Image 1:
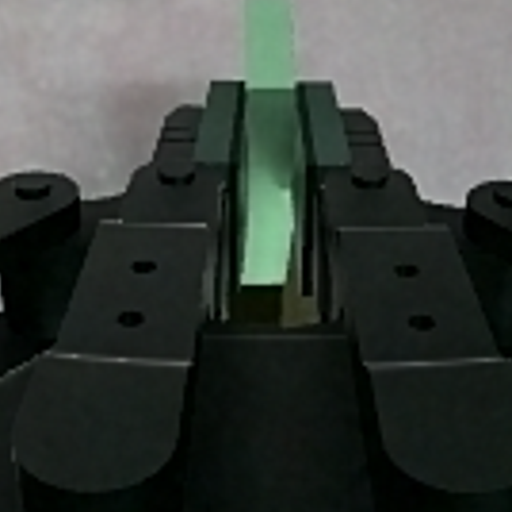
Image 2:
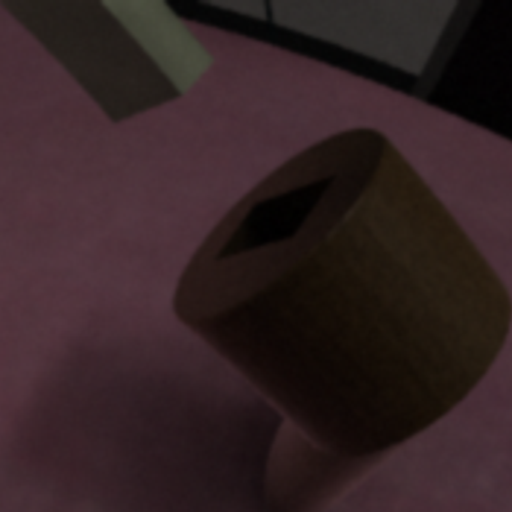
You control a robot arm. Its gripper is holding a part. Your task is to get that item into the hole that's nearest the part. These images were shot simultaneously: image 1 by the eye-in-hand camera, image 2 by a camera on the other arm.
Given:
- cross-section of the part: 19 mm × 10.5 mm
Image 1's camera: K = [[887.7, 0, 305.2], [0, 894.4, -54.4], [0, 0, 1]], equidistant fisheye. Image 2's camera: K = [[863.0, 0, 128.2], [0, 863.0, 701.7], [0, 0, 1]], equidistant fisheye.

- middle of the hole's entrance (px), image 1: (254, 299)
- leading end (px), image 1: (261, 245)
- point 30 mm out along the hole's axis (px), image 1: (253, 234)
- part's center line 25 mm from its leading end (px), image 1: (263, 193)
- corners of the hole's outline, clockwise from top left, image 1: (224, 260), (283, 260), (286, 340), (223, 341)
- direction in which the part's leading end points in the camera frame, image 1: [-0.06, 0.70, 0.71]
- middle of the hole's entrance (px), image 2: (272, 218)
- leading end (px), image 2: (162, 91)
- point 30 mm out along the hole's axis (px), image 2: (146, 100)
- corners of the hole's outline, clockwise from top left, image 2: (255, 203), (337, 174), (293, 236), (213, 261)
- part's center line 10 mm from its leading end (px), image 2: (121, 48)
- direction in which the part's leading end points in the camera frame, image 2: [0.65, 0.42, 0.63]
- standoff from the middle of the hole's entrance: 2.92 cm
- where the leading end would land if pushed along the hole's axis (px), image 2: (286, 209)
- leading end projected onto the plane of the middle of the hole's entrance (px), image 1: (261, 308)
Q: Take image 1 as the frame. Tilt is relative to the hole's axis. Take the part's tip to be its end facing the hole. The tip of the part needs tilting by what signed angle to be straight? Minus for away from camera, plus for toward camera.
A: +8.4°
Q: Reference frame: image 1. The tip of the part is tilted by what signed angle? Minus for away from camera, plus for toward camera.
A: -8.4°
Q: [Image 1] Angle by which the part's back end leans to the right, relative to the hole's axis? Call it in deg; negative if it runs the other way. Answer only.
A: 0.7
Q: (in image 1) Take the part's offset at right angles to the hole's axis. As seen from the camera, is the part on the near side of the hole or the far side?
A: near
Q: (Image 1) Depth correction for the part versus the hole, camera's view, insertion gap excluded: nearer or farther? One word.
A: farther
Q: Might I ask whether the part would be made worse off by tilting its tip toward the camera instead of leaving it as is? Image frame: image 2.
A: No
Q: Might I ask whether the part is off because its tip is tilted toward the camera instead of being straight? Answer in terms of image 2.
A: No
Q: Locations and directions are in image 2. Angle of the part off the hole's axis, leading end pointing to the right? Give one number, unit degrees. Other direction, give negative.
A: -5.2
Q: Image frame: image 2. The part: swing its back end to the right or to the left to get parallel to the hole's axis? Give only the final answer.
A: left
